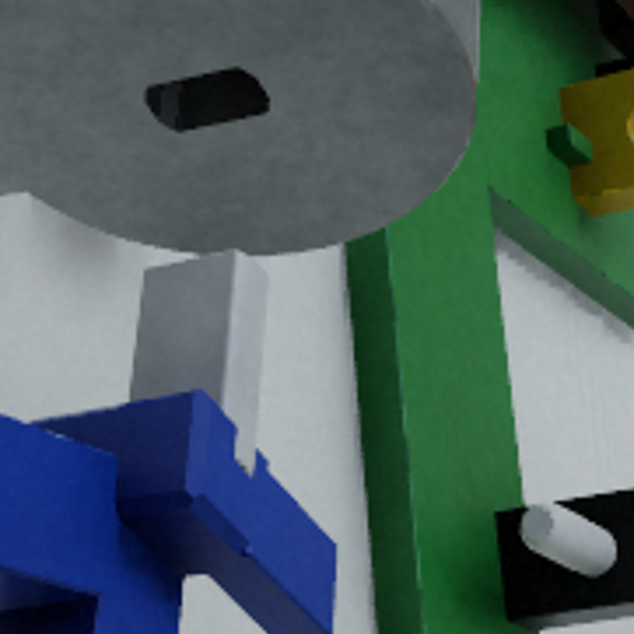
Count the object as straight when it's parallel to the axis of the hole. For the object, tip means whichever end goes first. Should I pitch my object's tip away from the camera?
Yes.
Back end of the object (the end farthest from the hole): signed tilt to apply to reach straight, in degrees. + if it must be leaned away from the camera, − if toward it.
-2°
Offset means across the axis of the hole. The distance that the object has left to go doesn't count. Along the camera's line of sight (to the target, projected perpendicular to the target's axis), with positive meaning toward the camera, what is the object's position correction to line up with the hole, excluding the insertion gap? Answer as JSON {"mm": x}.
{"mm": -1.5}
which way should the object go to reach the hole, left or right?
left
